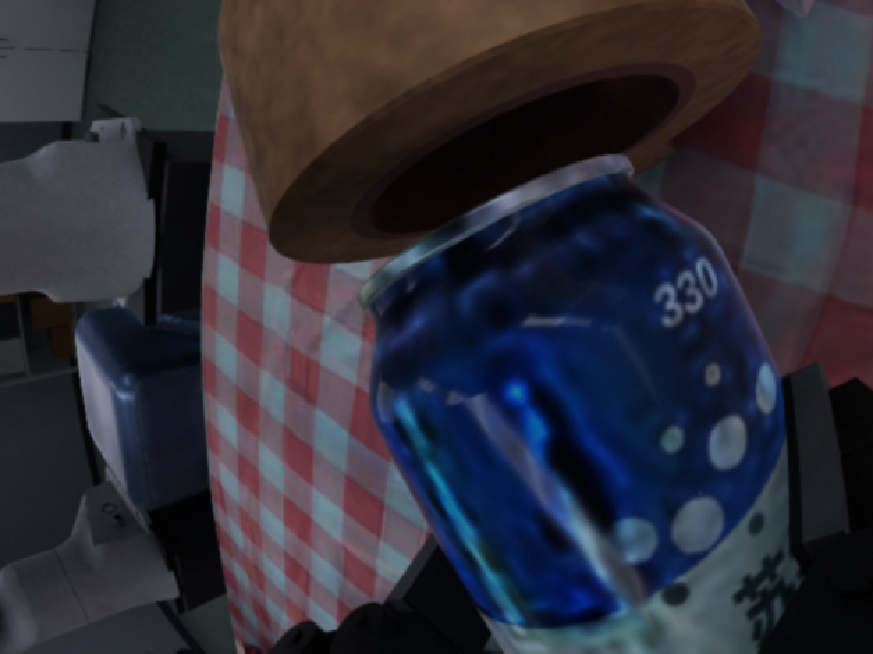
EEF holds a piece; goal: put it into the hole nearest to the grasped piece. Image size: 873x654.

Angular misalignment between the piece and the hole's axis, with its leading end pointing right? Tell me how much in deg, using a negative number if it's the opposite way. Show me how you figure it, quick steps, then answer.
Leading end at (494, 233)
50 mm back along its center line: (618, 477)
If it were straight, that would be at (595, 487)
The difference has a component of 24.7 px right
At about 5.53 px/mm, that's 24.7 / 5.53 = 4.5 mm
Its tail end leans asin(4.5 / 50) = 5° that way, so its leading end points left
Answer: -5
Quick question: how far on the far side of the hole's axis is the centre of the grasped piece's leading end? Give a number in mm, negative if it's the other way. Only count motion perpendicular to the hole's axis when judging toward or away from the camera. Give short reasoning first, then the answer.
Leading end at (494, 233), hole at (529, 165)
Gap along the axis ≈ 12.2 mm
Pushed straight in, it lands at (469, 172)
Its miss has a component of 17.2 px closer to the camera
Scale that way ≈ 1.33 px/mm
Offset = 17.2 / 1.33 = 12.9 mm
Answer: -12.9
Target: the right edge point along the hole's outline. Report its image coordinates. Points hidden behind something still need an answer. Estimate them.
(675, 104)
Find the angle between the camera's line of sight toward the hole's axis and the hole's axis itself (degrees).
76
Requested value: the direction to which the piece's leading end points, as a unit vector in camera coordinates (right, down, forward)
[-0.45, -0.88, 0.15]
